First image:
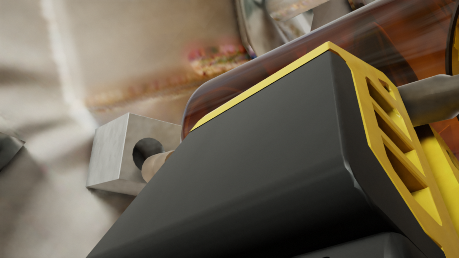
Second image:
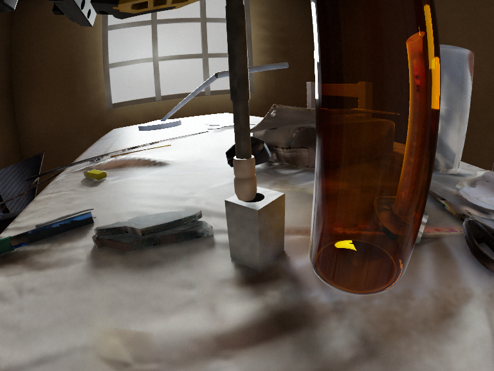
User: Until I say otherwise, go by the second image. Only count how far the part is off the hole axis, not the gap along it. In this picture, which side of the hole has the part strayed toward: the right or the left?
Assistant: It has strayed toward the left.
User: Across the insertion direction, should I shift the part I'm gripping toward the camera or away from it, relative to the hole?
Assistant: I should shift it away from the camera.
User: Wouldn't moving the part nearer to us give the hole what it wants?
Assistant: No
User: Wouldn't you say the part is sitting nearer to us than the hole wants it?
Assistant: Yes
